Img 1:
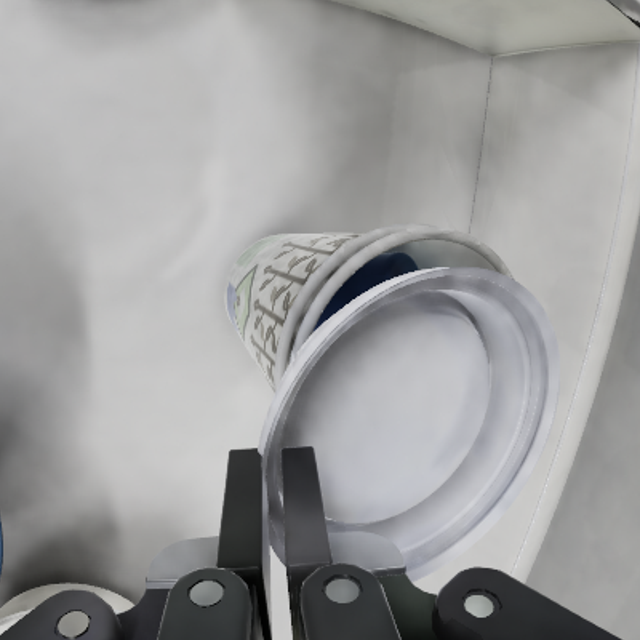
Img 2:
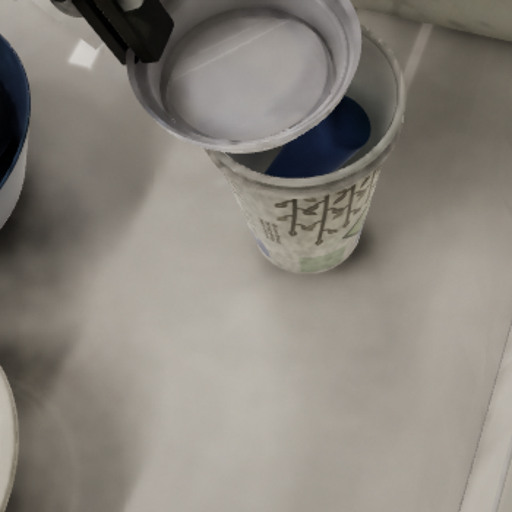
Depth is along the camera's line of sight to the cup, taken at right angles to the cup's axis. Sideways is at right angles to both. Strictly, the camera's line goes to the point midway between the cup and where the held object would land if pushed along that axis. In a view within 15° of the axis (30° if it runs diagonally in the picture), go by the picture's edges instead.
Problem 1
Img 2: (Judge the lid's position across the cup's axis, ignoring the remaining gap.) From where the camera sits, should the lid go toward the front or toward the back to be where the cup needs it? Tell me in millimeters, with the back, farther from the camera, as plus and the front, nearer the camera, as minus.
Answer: -2.4 mm
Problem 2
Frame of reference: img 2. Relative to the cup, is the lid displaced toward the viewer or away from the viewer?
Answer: Away from the viewer
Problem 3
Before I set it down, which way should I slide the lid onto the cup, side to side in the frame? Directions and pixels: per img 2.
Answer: Right
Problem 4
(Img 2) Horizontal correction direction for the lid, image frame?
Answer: right
